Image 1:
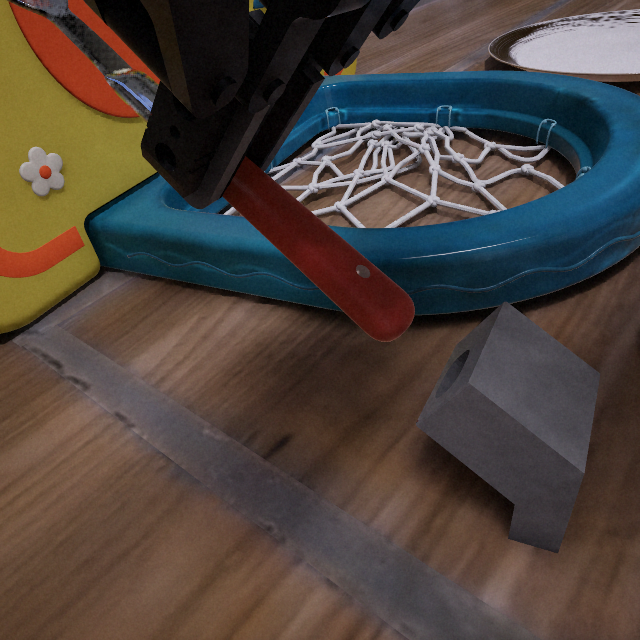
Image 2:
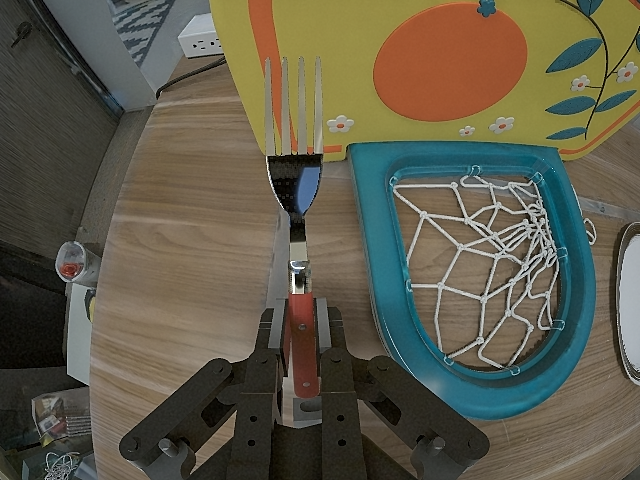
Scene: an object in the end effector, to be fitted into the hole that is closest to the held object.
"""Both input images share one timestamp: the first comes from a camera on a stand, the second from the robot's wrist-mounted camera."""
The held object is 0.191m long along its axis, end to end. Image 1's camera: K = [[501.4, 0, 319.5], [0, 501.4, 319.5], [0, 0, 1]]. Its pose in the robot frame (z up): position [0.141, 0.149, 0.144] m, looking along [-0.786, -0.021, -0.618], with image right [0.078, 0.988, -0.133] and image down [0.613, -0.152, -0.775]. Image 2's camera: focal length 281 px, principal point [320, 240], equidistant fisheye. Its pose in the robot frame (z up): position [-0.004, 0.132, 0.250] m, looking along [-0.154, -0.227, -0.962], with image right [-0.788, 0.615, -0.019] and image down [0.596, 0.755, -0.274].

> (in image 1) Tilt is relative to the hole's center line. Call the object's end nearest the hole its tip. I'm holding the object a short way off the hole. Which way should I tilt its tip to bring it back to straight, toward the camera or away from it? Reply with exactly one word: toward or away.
toward
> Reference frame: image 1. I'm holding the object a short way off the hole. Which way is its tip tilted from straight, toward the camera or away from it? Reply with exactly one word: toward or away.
away
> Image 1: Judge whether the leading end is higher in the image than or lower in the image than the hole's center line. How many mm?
1.5 mm higher
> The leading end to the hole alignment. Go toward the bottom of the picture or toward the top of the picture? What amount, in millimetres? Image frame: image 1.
1.5 mm down
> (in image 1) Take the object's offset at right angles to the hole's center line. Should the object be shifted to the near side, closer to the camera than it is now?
No
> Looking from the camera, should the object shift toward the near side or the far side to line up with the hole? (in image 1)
Far side
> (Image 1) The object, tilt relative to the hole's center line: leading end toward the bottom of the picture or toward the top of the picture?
down
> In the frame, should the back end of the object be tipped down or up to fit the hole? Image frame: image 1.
down
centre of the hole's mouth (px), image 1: [452, 373]
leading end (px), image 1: [405, 329]
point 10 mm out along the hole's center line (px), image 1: [423, 350]
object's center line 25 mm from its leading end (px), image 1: [336, 266]
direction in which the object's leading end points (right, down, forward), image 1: [0.74, 0.68, -0.02]
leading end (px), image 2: [307, 395]
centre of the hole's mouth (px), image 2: [312, 405]
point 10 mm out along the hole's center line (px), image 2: [311, 397]
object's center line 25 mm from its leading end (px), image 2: [305, 372]
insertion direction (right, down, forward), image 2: [0.04, 0.95, 0.30]
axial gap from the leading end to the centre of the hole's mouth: 17.6 mm
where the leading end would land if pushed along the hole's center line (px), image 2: [309, 410]
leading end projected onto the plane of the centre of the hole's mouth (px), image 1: [459, 371]
